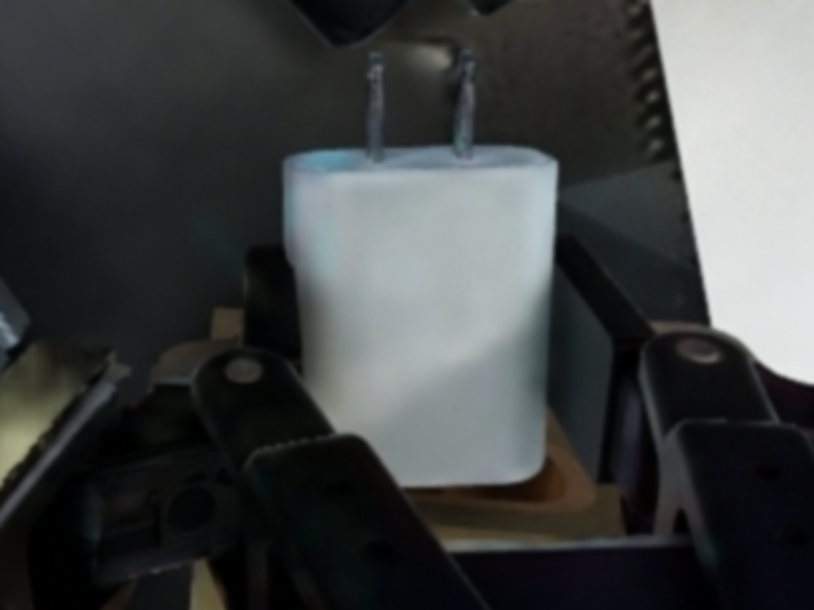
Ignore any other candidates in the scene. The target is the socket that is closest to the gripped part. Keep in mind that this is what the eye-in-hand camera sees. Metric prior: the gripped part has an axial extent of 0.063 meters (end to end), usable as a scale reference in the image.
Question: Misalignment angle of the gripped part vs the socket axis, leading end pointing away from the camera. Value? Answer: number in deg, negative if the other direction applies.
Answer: -1
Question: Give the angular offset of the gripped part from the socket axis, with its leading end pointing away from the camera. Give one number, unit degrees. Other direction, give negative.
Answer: -1
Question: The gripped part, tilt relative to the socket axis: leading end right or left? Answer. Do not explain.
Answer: Right
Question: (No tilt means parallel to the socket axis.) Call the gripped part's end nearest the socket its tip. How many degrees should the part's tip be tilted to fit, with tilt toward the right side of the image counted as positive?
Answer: -8°
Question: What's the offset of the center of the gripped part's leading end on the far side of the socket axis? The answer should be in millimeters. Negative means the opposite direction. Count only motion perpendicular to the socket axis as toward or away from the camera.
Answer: -11
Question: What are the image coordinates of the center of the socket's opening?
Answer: [443, 461]
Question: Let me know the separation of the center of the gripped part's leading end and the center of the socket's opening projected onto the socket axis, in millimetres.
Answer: 5 mm
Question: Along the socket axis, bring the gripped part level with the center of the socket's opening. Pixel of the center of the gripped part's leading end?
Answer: [409, 483]
